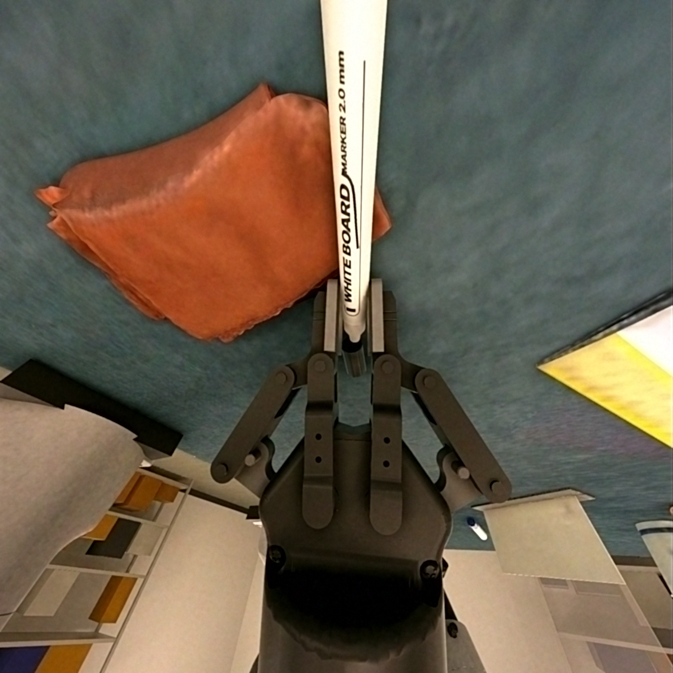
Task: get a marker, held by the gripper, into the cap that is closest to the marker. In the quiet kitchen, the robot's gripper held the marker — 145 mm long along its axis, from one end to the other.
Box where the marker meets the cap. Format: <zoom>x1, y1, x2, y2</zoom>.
<zoom>310, 290, 410, 390</zoom>
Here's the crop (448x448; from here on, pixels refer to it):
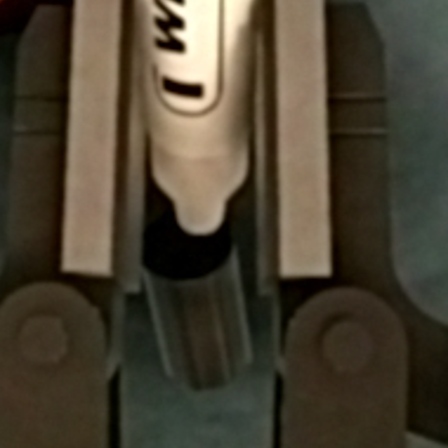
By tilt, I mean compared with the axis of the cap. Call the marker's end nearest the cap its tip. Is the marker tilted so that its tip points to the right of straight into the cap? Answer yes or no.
no
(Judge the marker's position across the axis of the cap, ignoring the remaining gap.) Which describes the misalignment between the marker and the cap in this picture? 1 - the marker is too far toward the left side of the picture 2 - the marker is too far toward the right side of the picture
2
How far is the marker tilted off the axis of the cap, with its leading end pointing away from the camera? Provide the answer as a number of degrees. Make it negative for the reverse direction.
2
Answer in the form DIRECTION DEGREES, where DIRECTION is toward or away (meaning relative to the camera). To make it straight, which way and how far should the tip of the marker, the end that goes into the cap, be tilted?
toward 2
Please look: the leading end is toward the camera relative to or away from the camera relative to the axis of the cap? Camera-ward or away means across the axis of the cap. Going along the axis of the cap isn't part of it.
toward
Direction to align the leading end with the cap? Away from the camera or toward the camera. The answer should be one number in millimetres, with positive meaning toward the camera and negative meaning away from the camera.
-3.1
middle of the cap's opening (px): [185, 243]
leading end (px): [199, 241]
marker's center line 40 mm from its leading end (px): [199, 37]
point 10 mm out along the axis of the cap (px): [177, 200]
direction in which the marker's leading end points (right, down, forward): [0.06, 0.64, 0.77]
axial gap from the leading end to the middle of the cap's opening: 3.5 mm
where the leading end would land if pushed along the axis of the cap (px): [202, 256]
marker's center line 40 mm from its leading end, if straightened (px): [163, 35]
